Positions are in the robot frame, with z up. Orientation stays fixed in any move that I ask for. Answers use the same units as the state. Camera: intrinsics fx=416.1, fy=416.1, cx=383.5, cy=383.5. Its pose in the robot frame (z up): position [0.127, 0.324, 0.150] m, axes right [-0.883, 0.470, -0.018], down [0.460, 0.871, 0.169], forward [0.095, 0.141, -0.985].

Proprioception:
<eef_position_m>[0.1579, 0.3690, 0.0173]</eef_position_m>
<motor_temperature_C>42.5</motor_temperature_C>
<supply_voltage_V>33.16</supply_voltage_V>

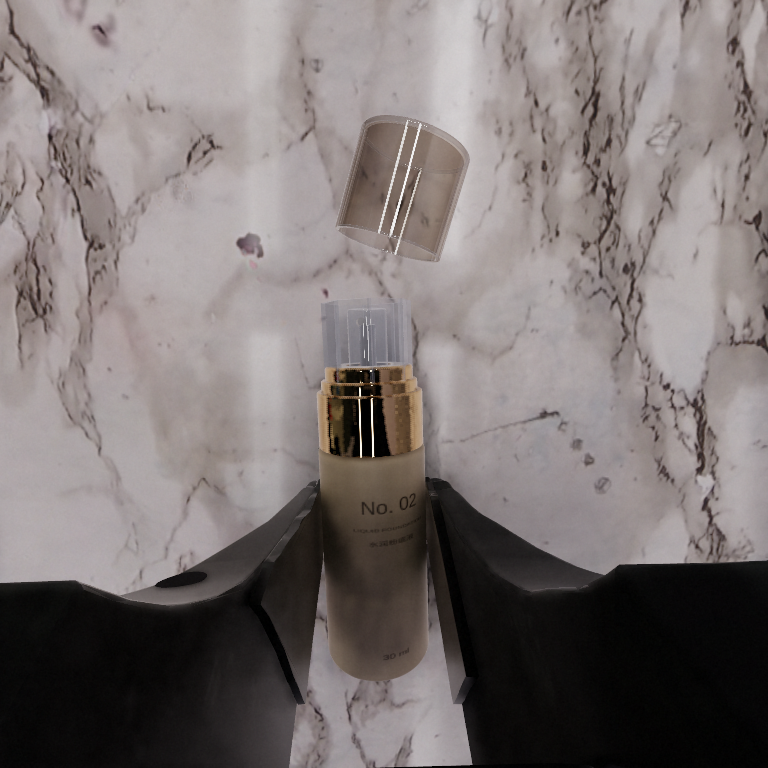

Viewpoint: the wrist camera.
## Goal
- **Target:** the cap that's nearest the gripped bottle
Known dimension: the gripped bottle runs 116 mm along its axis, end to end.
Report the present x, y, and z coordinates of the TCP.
[0.1579, 0.3690, 0.0173]
